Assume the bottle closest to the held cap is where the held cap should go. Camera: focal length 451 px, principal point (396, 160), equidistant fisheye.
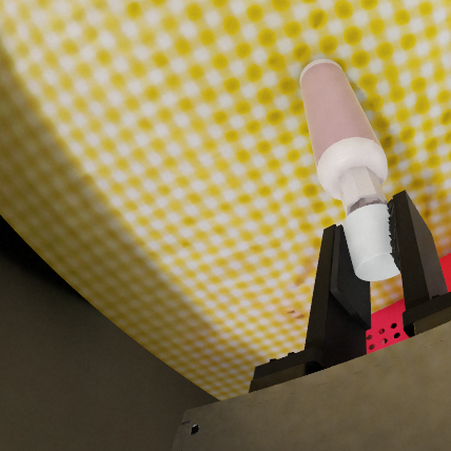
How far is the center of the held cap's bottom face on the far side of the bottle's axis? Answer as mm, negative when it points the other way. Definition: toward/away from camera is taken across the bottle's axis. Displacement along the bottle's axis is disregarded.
2.5

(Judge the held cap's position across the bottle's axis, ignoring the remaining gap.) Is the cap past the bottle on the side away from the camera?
Yes

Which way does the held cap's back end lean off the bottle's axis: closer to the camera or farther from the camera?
Farther

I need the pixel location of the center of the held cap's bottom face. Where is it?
(369, 219)

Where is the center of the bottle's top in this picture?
(367, 210)

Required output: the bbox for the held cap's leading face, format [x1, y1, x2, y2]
[342, 203, 396, 235]

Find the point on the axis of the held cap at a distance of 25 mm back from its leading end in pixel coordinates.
(383, 266)

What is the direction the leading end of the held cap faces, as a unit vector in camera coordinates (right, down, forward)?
[-0.27, -0.74, 0.62]

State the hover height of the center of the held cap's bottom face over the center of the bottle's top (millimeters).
4.2 mm

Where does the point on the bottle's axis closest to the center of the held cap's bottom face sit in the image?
(369, 216)

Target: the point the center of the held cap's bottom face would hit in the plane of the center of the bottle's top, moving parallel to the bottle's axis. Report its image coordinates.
(367, 214)
